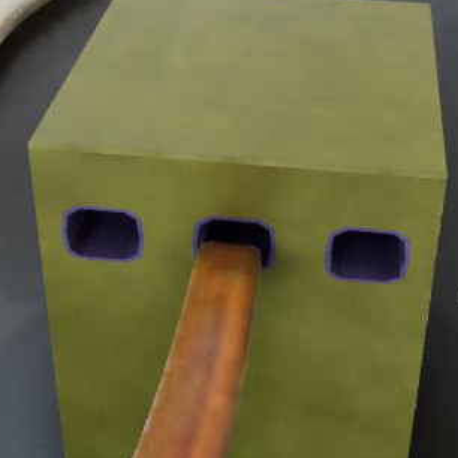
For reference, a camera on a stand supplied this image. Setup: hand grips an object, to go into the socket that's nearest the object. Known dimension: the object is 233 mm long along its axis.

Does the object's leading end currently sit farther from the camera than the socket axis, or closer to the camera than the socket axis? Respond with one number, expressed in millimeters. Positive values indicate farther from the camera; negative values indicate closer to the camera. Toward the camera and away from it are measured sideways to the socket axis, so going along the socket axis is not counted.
2

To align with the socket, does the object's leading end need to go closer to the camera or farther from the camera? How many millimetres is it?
2 mm closer

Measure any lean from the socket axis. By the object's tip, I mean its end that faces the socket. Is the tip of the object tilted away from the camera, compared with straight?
Yes

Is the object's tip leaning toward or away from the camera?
It's leaning away from the camera.

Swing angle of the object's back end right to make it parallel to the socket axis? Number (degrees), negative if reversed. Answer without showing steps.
1

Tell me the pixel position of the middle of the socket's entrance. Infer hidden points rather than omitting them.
[233, 245]

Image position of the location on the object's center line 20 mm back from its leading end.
[208, 343]

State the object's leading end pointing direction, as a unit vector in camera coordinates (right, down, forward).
[0.08, -0.37, 0.93]

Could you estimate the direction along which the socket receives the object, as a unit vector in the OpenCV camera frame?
[0.09, -0.49, 0.87]

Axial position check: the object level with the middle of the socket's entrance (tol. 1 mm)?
yes

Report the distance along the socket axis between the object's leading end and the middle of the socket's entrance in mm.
1 mm

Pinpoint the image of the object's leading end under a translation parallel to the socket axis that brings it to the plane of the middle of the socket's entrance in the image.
[230, 256]
